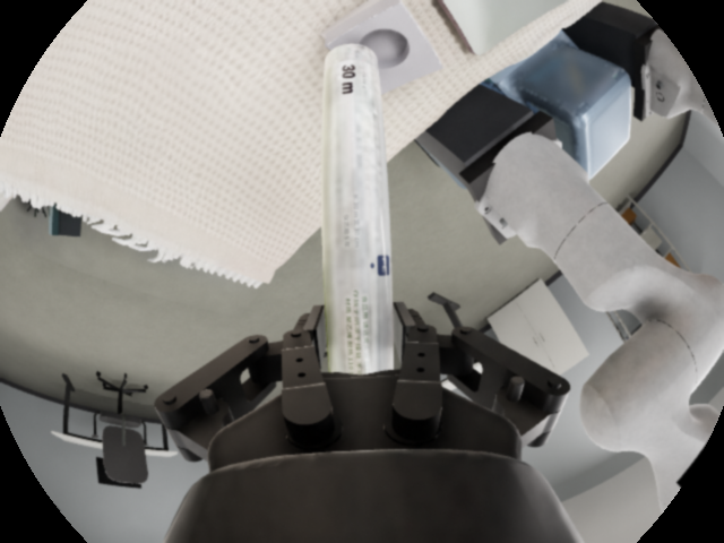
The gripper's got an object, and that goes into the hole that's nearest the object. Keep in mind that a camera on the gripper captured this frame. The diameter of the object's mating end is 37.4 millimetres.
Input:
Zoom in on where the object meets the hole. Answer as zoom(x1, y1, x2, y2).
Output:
zoom(240, 0, 480, 240)
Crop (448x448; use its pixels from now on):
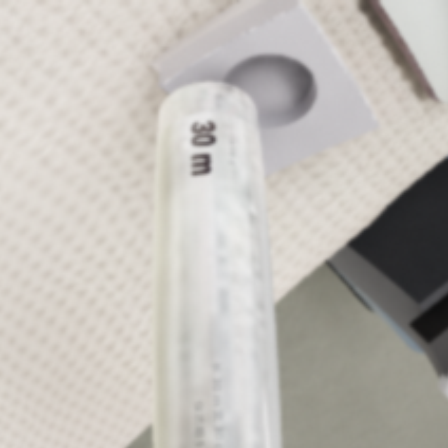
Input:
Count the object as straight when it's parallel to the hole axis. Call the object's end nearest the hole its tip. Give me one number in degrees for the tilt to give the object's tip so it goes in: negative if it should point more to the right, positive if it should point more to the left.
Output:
+2°
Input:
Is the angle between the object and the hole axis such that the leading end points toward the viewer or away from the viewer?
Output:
toward
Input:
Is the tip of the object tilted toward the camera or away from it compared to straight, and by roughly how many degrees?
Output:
Toward the camera, 12°
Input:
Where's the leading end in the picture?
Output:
(207, 112)
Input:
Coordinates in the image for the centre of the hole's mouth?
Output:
(269, 92)
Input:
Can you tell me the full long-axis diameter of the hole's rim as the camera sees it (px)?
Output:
97
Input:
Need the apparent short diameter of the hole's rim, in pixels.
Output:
74
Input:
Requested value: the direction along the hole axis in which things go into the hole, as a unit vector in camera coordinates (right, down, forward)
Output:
[-0.05, -0.98, 0.19]
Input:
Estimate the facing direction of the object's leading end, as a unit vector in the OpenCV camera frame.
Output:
[-0.03, -1.00, -0.02]
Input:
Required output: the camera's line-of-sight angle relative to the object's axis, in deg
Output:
45
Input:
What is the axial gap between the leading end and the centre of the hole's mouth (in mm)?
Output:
10.5
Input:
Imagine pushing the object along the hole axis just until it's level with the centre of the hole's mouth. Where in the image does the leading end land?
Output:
(207, 99)
